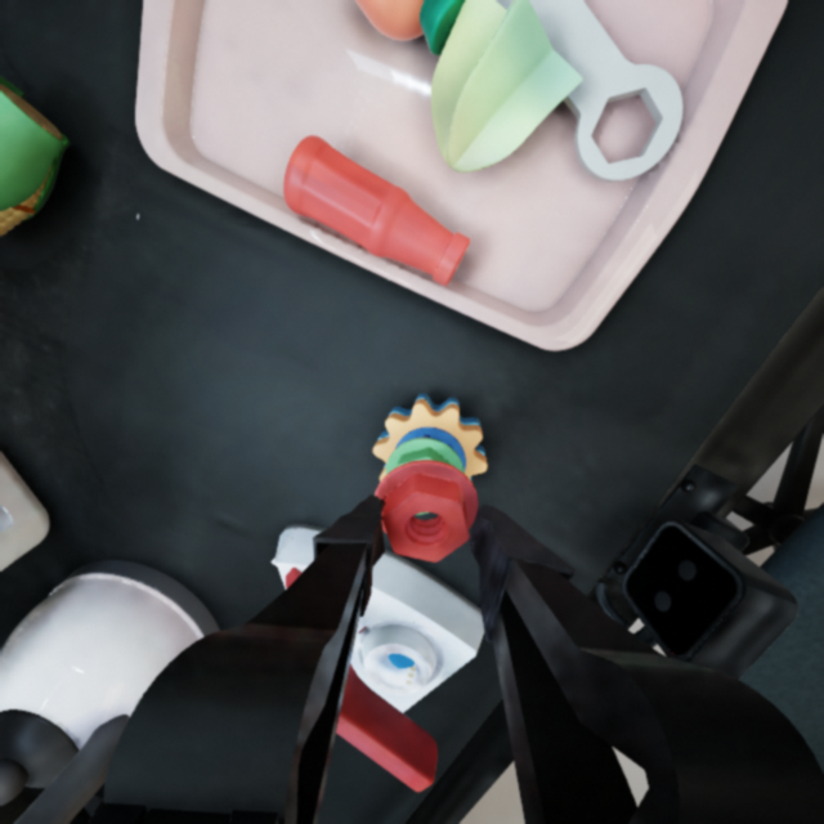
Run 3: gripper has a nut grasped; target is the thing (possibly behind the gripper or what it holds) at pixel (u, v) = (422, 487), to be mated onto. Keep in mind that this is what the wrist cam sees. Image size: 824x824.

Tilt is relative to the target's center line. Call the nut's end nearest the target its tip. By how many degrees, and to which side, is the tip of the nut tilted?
8° to the left

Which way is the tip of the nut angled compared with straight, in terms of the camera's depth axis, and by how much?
Toward the camera, 6°

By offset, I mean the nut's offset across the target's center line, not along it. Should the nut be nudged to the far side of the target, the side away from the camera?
Yes

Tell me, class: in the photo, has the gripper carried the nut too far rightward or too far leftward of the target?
It has carried it too far rightward.

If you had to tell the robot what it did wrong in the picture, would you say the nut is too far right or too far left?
I'd say it's too far right.
